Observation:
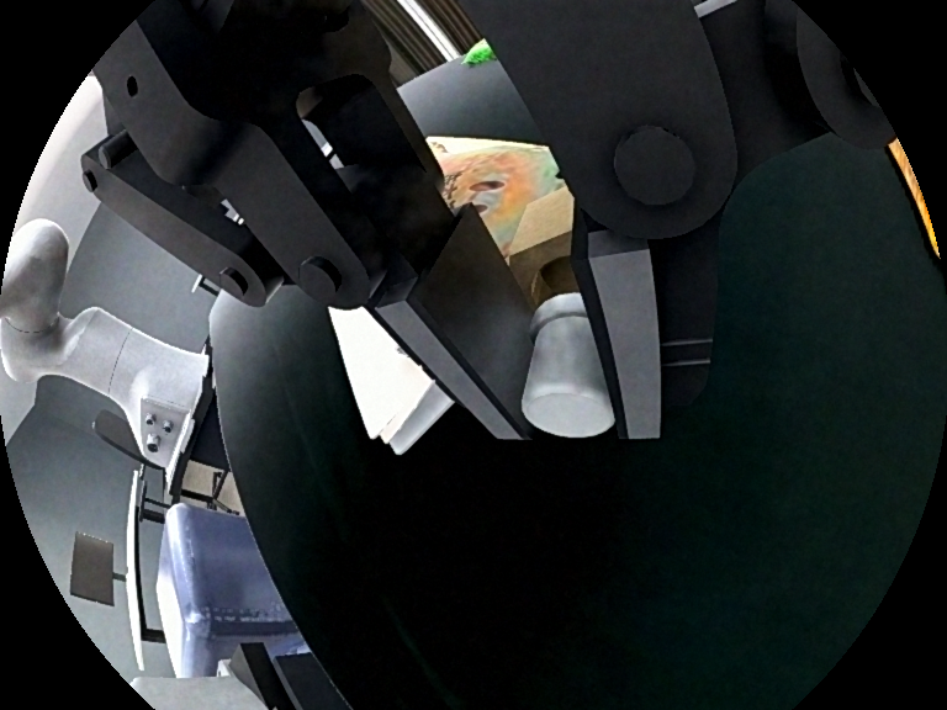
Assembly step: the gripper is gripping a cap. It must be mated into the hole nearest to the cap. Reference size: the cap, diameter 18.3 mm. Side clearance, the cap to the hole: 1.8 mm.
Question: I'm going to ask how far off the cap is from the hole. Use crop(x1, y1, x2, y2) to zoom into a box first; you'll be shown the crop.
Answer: crop(460, 140, 720, 400)
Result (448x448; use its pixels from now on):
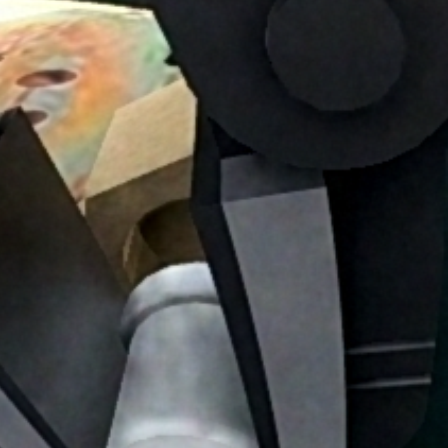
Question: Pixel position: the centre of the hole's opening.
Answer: (206, 267)
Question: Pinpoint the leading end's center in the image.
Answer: (205, 325)
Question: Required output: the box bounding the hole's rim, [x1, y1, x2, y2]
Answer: [123, 196, 290, 326]
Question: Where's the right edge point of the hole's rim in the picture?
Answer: (289, 278)
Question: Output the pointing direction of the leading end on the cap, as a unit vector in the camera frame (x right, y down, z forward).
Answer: [0.28, -0.76, 0.59]
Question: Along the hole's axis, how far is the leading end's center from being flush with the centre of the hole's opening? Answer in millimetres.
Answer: 13.0 mm
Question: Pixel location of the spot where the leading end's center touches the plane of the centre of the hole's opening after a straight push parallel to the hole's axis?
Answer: (213, 250)
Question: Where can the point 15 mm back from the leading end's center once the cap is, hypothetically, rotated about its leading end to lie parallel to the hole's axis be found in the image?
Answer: (188, 442)
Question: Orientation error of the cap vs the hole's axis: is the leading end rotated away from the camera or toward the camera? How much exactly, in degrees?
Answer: Away, 2°
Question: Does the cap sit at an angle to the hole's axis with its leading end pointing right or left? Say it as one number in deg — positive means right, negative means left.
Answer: -1
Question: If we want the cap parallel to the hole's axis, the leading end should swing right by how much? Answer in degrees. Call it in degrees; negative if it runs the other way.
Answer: 1
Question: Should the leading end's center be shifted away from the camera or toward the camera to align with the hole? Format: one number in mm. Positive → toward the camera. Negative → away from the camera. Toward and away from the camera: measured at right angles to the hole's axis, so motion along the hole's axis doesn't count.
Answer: -2.9
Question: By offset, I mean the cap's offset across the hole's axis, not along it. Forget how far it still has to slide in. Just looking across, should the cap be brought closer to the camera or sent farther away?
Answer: farther away
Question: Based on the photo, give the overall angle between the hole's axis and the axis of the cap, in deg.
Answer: 2°
